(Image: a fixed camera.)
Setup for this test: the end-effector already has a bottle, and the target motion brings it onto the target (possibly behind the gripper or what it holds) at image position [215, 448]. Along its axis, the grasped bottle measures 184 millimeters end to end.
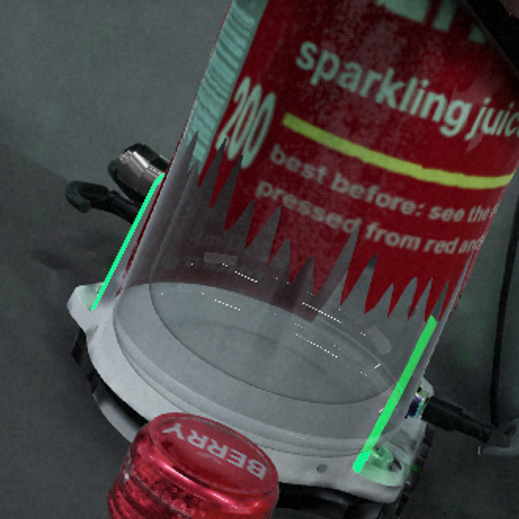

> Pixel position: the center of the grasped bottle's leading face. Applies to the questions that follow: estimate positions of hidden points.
(250, 380)

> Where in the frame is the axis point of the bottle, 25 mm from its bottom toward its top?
(302, 255)

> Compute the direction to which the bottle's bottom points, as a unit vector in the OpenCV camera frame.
[-0.33, 0.87, 0.38]

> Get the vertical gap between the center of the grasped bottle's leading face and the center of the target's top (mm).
14 mm

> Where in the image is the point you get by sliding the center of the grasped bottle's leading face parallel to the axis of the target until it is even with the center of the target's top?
(218, 447)

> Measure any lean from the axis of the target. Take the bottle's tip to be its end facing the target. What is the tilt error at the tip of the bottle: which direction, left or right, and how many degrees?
Right, 3°

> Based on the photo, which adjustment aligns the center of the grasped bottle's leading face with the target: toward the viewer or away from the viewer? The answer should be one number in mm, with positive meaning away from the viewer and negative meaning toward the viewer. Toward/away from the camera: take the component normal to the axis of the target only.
-1

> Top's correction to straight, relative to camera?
2° away from the camera.

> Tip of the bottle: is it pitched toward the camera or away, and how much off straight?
Away, 2°
